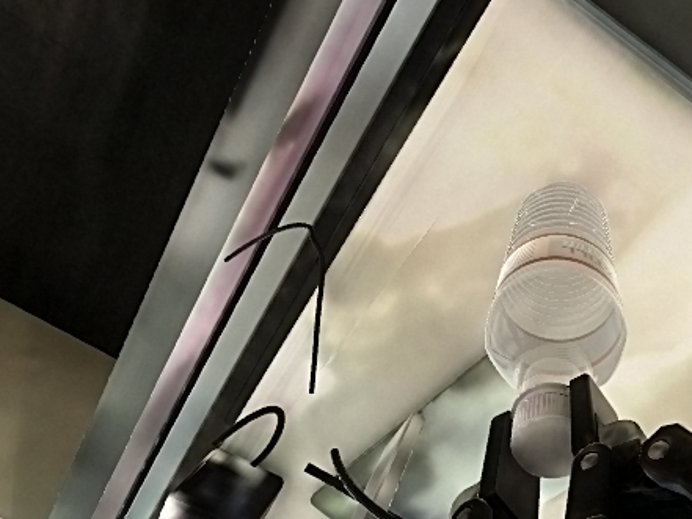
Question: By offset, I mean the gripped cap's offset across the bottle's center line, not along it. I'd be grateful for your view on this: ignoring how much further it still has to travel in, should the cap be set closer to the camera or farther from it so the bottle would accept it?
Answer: farther
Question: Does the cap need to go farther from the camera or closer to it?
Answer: Farther from the camera, by 3.7 mm.
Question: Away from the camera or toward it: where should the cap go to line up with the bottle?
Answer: Away from it
